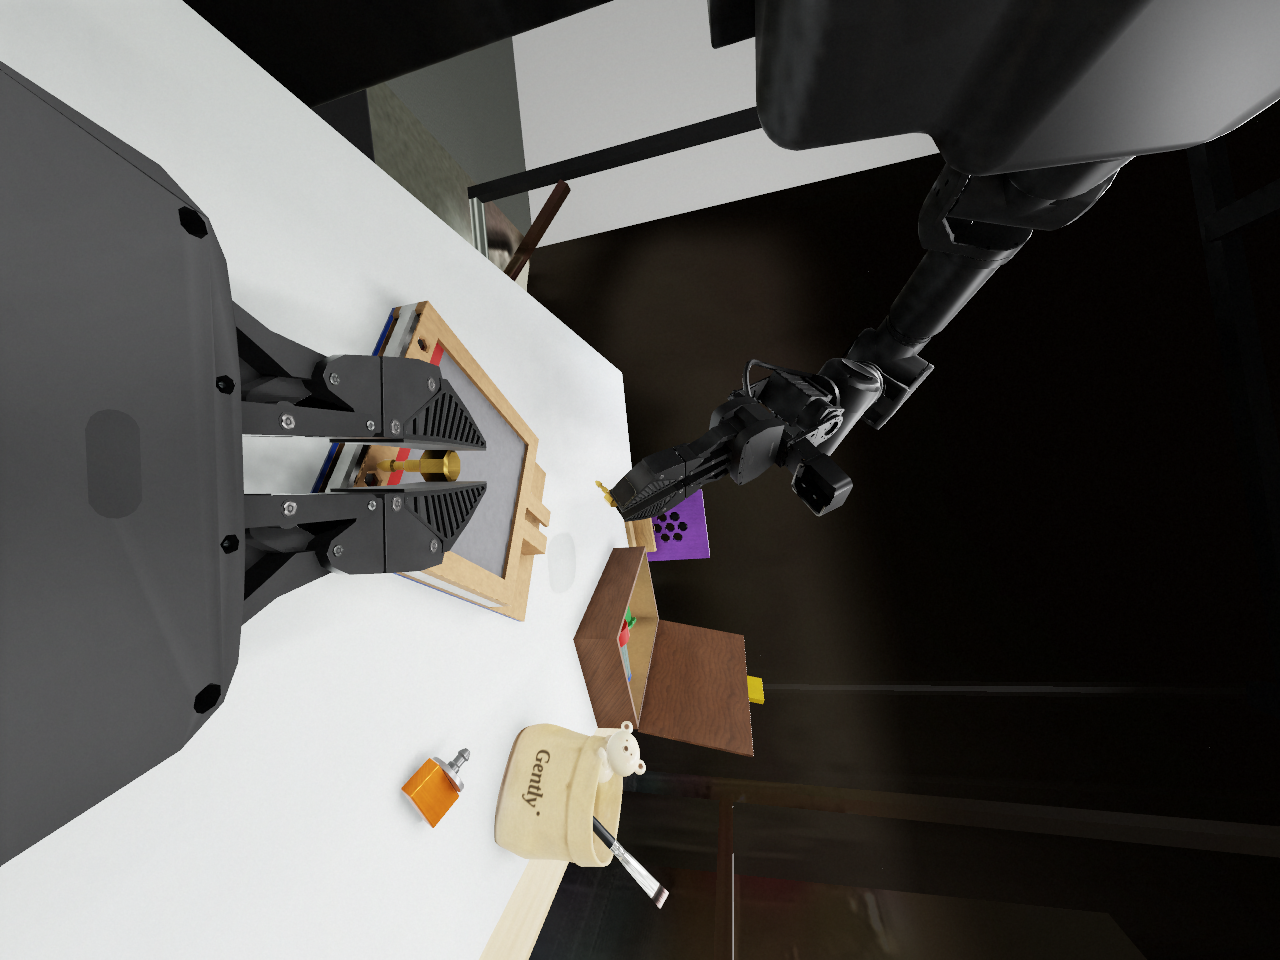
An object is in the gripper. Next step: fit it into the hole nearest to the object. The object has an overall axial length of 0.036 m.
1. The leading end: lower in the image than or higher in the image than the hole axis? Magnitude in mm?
higher, 6.6 mm

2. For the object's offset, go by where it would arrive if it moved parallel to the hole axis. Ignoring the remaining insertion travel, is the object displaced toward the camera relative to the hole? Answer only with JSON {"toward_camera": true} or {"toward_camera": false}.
{"toward_camera": false}

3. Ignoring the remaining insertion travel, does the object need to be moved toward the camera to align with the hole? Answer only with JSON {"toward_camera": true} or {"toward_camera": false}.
{"toward_camera": true}

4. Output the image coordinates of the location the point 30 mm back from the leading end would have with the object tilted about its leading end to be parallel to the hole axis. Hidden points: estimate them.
[432, 458]

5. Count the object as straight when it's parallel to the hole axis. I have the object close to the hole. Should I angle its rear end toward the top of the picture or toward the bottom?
Top

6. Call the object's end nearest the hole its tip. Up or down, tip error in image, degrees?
Up 7°

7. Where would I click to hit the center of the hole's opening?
[373, 480]

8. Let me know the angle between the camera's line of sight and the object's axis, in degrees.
56 degrees

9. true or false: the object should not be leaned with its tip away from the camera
false

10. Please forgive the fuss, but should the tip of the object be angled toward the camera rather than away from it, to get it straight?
No

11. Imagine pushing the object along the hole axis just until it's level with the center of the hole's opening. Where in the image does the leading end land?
[375, 465]

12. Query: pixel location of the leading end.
[377, 465]

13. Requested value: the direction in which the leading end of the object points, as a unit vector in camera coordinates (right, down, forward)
[-1.00, 0.00, 0.03]
